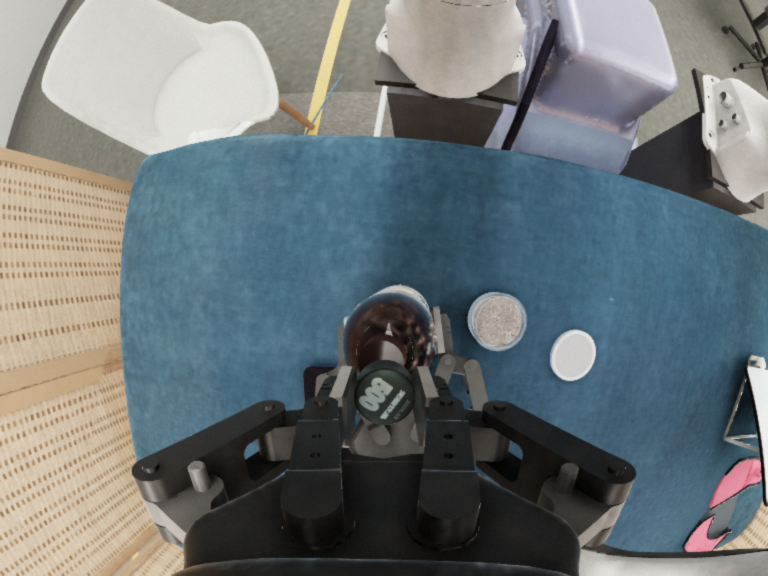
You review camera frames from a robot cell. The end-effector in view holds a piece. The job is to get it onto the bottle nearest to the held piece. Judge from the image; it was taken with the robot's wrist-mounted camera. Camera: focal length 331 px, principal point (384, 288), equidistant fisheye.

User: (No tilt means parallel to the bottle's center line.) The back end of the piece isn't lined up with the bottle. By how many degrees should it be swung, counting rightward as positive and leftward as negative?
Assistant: -4.9°
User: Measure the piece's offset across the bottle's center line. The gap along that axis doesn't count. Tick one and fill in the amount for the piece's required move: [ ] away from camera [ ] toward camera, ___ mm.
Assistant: Toward camera, 8.3 mm
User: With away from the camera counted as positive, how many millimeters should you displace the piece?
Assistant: -8.3 mm
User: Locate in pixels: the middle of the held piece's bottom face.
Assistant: (384, 386)
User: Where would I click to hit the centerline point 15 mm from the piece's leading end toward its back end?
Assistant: (384, 398)
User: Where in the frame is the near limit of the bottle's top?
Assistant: (387, 341)
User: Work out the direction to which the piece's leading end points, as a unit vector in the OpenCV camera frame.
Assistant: [0.01, -0.05, 1.00]
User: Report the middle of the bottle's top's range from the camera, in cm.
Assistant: 17.2 cm
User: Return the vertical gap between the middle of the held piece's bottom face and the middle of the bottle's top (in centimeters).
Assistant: 0.91 cm
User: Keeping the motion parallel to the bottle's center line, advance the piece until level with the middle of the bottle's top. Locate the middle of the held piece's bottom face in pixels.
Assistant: (386, 380)
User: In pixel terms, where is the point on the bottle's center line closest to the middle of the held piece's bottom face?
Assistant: (378, 367)
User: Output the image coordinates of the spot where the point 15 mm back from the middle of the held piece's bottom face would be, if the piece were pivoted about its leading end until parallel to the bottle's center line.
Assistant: (381, 397)
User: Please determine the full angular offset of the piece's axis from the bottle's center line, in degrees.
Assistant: 5.0°
